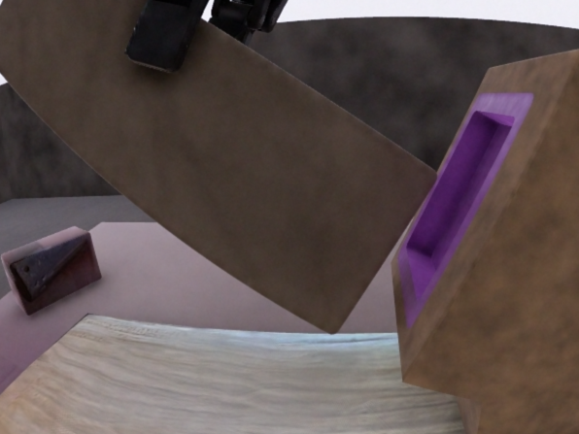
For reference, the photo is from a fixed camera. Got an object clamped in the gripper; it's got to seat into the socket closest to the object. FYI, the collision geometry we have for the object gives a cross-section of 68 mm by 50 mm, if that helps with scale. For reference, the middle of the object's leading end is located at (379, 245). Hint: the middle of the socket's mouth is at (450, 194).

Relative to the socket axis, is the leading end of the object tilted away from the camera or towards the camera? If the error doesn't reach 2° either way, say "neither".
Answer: neither
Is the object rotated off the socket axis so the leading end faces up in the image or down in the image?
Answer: down
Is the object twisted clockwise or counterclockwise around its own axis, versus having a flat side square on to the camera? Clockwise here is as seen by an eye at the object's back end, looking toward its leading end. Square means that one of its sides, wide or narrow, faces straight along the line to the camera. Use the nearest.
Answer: clockwise
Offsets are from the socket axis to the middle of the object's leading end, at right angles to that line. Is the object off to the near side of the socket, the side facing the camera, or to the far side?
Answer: far
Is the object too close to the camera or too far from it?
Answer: Too far
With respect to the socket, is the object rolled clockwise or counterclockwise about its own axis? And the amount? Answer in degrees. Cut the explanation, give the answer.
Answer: counterclockwise, 12°
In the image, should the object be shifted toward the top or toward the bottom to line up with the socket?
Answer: Toward the top
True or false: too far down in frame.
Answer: True
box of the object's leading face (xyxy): [335, 173, 442, 338]
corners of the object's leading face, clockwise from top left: (413, 173), (442, 175), (335, 338), (336, 293)
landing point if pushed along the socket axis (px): (415, 260)
